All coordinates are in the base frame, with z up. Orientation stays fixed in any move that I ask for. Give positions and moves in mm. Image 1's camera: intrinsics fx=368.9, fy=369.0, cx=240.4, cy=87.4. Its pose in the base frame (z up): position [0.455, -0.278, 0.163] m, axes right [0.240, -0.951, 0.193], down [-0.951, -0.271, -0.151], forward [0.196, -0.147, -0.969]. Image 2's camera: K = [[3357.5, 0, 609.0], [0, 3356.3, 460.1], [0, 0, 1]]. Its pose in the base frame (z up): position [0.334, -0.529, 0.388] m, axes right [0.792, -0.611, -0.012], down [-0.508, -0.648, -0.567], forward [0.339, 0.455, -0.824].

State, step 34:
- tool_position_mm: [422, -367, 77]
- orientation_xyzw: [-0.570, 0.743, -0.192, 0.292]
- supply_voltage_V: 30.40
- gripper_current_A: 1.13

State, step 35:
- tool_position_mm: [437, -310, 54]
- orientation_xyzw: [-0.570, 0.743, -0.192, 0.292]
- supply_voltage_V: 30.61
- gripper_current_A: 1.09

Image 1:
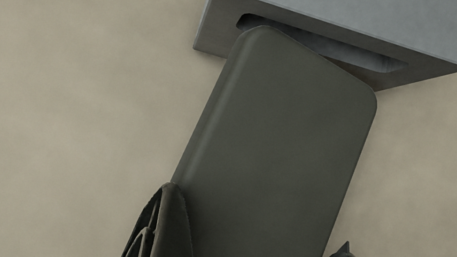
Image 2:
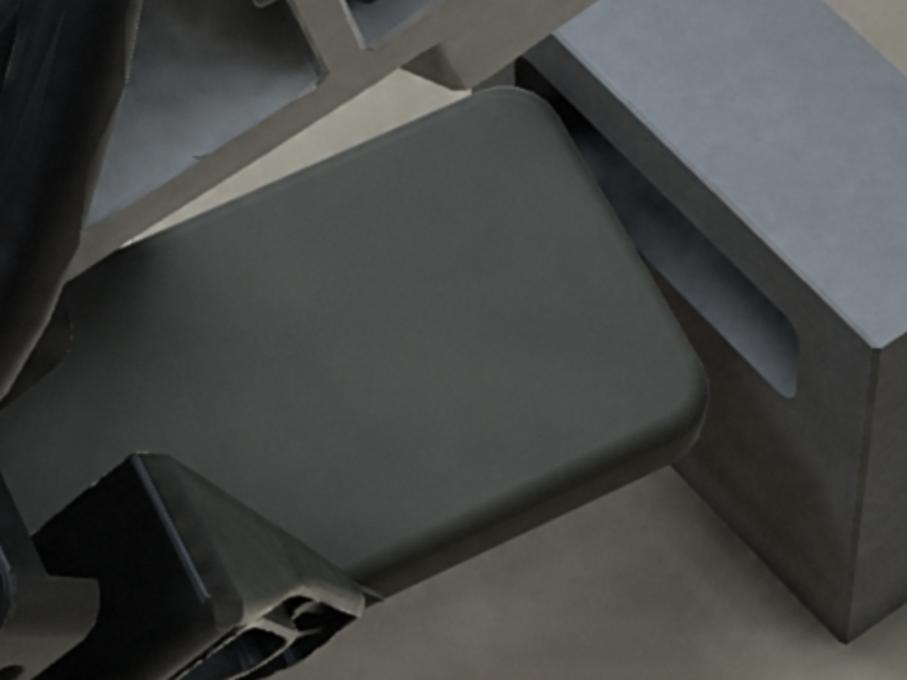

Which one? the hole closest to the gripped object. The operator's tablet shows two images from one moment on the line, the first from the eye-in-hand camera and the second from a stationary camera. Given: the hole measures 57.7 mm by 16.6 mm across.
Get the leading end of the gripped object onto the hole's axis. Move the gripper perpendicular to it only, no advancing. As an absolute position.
[437, -310, 56]

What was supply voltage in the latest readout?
30.61 V
